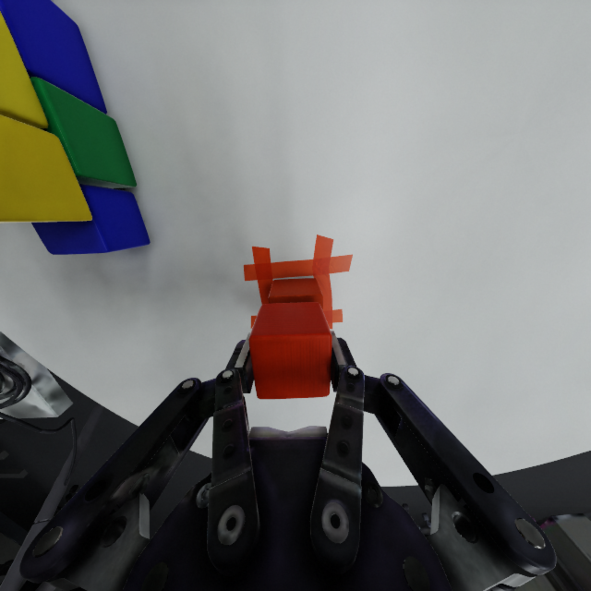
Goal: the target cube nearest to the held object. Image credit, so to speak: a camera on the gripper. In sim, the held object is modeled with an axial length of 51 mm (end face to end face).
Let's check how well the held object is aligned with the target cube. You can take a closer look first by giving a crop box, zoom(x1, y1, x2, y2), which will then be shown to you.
zoom(200, 250, 340, 390)
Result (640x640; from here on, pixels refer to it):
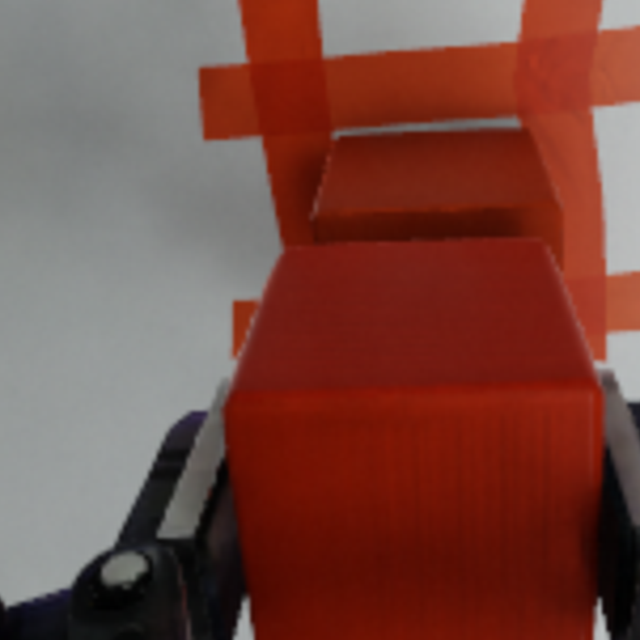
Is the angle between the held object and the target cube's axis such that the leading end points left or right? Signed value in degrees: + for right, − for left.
-0.1
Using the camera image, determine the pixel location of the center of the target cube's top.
(441, 321)
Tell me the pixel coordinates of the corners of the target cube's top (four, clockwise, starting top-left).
(307, 214), (565, 203), (560, 416), (331, 425)
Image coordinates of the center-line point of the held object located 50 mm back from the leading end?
(415, 549)
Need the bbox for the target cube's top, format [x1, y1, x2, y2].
[307, 203, 565, 425]
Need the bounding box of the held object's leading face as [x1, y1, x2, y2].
[277, 233, 550, 471]
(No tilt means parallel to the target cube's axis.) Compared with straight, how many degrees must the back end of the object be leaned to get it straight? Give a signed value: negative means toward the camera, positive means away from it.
+3.0°
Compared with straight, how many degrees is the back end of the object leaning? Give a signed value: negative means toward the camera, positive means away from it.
-3.0°
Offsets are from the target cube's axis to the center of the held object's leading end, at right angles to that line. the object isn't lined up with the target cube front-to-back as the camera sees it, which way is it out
back, away from the camera
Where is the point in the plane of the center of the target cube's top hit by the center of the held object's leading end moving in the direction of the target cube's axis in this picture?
(419, 331)
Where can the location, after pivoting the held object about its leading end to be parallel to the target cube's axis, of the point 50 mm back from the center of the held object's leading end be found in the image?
(415, 564)
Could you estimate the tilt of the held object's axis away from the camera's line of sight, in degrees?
30.5°
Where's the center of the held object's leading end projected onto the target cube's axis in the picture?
(442, 348)
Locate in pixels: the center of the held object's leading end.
(419, 359)
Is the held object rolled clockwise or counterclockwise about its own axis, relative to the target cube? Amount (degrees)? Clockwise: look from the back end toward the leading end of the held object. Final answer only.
clockwise, 0.6°
